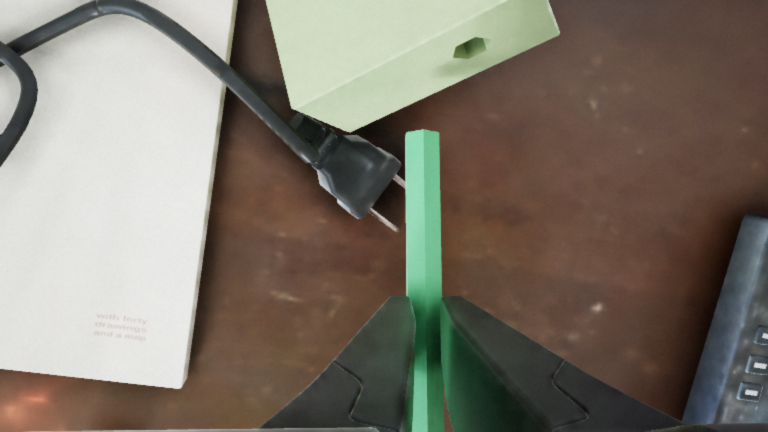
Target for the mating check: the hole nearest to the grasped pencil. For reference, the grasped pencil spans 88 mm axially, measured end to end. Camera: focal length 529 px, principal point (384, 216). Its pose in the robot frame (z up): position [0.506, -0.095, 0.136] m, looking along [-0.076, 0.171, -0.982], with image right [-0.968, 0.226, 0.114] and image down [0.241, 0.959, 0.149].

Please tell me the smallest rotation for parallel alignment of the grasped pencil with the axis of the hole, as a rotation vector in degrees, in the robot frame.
[5, -5, 13]

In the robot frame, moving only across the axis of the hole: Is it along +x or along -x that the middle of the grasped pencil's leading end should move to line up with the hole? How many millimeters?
-x, 14.0 mm

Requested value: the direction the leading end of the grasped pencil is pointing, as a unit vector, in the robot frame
[-0.25, -0.93, -0.28]

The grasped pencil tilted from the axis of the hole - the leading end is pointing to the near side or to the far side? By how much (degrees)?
Near side, 1 degree

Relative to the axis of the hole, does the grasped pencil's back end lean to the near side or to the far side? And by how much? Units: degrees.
Far side, 1 degree

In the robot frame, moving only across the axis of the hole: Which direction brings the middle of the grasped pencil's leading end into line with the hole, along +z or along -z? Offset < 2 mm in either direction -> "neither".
+z

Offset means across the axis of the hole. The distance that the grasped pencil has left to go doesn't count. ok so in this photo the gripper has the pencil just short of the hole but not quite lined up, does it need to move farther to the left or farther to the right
farther to the right

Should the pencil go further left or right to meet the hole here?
right

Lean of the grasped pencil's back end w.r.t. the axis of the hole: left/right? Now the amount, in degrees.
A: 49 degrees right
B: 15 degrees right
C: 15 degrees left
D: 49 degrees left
C

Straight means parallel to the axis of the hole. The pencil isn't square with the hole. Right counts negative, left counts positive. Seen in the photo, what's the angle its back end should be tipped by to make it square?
-15°

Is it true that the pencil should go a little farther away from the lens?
No

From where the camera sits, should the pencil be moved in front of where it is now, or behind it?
in front
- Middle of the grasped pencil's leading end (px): (421, 134)
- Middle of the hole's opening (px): (471, 48)
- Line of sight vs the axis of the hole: 64 degrees
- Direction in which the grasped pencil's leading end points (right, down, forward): [0.00, -0.99, 0.13]
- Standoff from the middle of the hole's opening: 13.7 mm
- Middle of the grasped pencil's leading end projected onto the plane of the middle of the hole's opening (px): (405, 77)
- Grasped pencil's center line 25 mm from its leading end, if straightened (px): (454, 247)
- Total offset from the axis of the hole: 15.3 mm
